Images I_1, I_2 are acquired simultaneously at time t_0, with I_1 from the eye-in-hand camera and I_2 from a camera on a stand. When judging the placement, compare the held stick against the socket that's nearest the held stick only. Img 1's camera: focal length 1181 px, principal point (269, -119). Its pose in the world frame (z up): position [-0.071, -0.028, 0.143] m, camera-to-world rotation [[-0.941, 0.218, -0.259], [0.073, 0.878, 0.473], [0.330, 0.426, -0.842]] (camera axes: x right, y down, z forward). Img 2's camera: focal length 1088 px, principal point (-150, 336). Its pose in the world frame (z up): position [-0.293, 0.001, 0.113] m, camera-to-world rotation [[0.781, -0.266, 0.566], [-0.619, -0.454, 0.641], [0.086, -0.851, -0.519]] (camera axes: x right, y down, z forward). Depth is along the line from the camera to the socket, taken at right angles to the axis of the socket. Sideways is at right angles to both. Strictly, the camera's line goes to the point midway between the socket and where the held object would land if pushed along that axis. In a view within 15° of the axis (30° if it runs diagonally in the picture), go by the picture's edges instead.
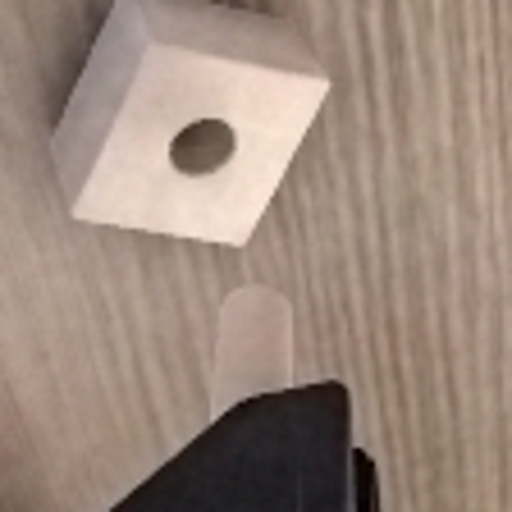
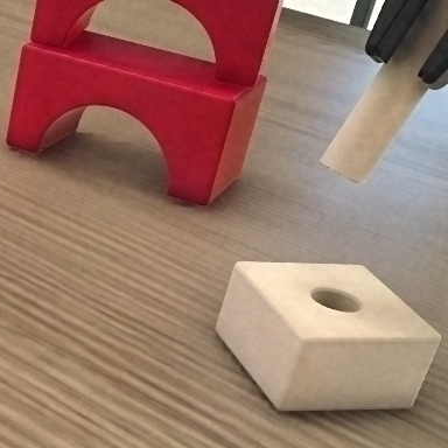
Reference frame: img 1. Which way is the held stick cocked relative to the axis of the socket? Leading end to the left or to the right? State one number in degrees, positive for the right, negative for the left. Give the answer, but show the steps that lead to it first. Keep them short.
Leading end at (255, 312)
10 mm back along its center line: (253, 371)
If it were straight, that would be at (283, 374)
The difference has a component of 26.3 px to the left
At about 8.61 px/mm, that's 26.3 / 8.61 = 3.1 mm
Its tail end leans asin(3.1 / 10) = 18° that way, so its leading end points to the right
Answer: 18
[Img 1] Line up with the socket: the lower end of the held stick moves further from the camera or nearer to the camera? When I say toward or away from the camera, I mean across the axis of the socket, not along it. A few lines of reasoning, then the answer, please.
Img 1: leading end at (255, 312), socket at (203, 149)
Img 2: leading end at (340, 173), socket at (336, 298)
Let g be the gap along the axis, d the offset away from img 1's camera, and s the offset to the right in img 1
s ≈ -2.5 mm
In img 1 it looks 20.9 mm out along the axis: 0.67 g + 0.74 d + 0.01 s = 20.9
In img 2 it looks -6.9 mm across the axis (right is positive): -0.99 d - 0.17 s = -6.9
Solving: g = 23.1 mm, d = 7.4 mm
Answer: nearer
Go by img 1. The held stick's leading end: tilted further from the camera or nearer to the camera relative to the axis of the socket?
further
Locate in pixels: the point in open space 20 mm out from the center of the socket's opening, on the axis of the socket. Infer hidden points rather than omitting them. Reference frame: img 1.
(249, 248)
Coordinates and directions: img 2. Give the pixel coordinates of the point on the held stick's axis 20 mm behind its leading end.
(405, 77)
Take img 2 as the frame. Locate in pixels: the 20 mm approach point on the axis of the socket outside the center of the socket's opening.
(371, 204)
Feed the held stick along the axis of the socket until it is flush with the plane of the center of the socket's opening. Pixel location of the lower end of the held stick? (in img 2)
(303, 280)
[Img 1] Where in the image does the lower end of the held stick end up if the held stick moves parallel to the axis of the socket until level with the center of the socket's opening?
(203, 193)
